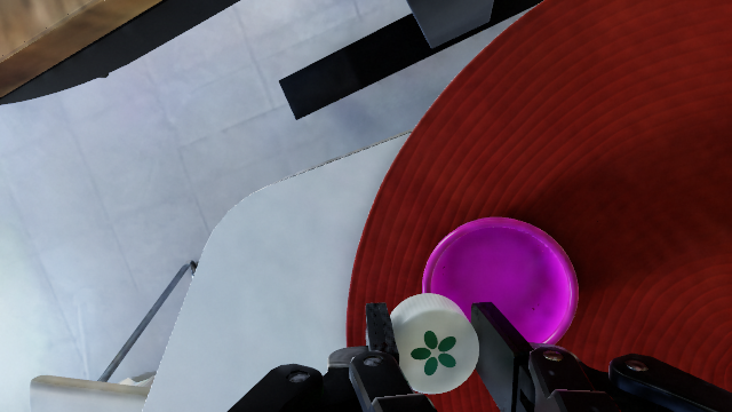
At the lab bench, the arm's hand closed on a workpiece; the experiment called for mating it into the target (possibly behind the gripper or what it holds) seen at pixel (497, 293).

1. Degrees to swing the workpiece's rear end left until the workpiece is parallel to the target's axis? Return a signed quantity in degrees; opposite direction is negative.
15.6
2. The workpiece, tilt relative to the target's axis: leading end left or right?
Left
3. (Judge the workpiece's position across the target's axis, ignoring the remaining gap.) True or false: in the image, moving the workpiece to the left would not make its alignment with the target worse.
False
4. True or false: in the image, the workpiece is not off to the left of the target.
False
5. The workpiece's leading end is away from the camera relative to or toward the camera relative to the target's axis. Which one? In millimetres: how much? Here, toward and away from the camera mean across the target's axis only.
7 mm away
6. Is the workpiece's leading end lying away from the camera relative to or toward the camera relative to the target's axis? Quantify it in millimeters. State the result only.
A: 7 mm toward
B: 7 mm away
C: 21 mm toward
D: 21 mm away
B
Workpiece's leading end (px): [426, 332]
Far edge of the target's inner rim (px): [495, 357]
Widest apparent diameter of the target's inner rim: 142 px
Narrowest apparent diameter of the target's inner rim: 130 px
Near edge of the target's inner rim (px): [500, 226]
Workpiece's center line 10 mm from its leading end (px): [431, 344]
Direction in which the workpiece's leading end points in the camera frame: [-0.07, -0.15, 0.99]
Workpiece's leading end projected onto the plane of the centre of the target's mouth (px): [431, 305]
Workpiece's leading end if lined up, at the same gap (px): [502, 319]
